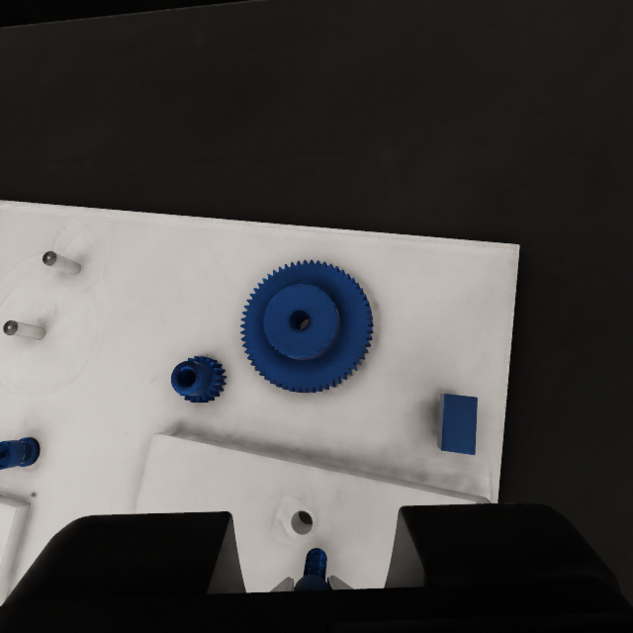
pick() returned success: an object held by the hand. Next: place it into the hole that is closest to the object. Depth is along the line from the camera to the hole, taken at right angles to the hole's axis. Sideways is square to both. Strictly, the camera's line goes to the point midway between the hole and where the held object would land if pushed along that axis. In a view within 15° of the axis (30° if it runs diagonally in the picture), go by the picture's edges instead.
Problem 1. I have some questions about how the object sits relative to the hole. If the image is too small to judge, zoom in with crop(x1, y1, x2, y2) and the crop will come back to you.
crop(250, 483, 400, 633)
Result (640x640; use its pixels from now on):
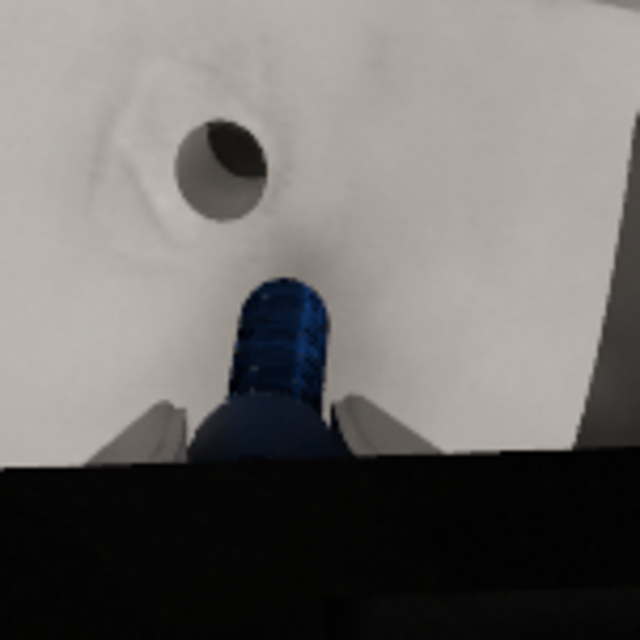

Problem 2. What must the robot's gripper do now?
Tilt the object's tail end 11.4° to the left and 6.5° toward the viewer, pivoting on its leading end. Move the object 11.9 mm to the left and 5.3 mm toward the viewer. Then push it straight in.

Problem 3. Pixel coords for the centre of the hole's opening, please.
(220, 170)

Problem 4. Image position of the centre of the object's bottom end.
(284, 318)

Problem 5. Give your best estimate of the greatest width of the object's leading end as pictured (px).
91 px

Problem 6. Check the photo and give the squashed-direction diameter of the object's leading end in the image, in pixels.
86 px

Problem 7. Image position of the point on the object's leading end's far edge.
(260, 355)

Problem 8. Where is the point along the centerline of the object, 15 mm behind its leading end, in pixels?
(271, 425)

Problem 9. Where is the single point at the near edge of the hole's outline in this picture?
(245, 129)

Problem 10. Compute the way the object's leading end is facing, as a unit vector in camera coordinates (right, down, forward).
[0.07, 0.00, 1.00]

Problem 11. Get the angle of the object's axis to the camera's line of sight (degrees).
30.8°

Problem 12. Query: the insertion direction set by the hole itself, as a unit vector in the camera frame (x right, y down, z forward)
[0.18, 0.20, 0.96]

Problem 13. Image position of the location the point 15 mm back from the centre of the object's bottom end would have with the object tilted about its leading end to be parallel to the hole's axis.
(251, 385)

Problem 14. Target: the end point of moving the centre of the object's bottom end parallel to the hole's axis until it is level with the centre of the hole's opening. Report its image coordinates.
(293, 300)
